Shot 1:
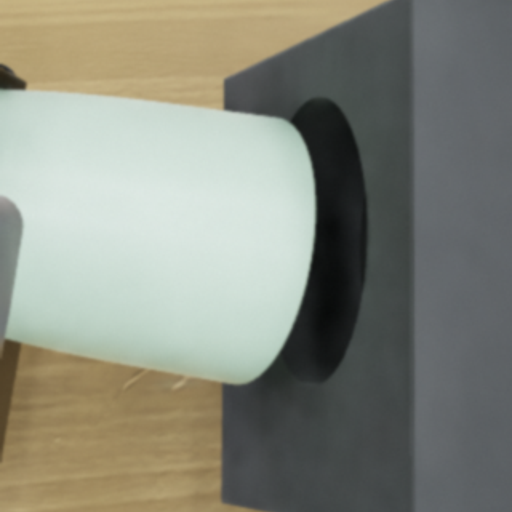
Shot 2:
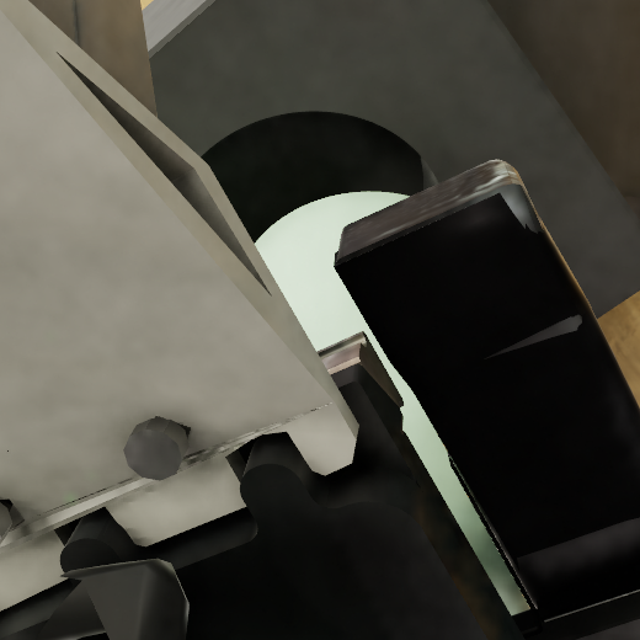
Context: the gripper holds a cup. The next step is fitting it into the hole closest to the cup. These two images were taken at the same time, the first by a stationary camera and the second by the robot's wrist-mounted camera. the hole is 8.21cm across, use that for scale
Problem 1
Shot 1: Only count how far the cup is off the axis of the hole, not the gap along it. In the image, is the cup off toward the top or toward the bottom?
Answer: Bottom

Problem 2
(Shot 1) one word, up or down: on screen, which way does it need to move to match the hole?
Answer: up

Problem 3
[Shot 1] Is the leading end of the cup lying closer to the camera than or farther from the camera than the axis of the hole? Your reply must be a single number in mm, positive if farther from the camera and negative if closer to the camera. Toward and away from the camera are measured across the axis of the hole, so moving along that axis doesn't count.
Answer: 24.6

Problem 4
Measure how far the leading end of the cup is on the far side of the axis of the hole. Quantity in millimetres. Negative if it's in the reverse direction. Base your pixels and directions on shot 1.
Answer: 24.6

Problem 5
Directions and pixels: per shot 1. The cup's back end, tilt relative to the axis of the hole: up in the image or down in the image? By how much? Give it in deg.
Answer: Up, 7°

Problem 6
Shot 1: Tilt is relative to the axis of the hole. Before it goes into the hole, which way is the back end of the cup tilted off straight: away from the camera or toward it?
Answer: The back end is tilted 5° toward the camera.

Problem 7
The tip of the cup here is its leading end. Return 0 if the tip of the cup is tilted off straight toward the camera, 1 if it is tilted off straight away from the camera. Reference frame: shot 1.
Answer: 1
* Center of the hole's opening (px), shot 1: [312, 240]
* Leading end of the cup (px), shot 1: [256, 249]
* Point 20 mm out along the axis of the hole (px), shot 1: [243, 238]
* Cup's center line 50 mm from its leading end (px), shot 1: [89, 223]
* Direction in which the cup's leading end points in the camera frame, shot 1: [0.85, 0.16, 0.51]
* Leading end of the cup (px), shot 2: [368, 311]
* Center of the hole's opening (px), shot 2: [308, 246]
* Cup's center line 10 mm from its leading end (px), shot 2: [370, 332]
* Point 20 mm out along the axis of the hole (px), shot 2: [317, 284]
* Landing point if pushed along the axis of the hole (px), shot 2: [363, 296]
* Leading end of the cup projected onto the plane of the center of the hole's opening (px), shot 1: [282, 250]
